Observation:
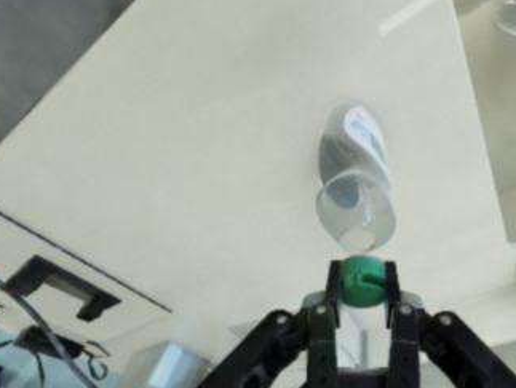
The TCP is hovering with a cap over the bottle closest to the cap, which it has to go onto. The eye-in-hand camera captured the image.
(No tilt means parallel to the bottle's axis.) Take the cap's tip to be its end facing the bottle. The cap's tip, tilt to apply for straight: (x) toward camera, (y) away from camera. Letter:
y
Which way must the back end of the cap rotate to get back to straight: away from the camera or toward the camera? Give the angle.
Toward the camera, 11°
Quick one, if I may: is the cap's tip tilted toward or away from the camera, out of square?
Toward
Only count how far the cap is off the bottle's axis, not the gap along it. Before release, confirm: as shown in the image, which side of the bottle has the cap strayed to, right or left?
Right
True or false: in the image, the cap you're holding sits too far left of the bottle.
False
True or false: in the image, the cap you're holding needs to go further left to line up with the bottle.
True
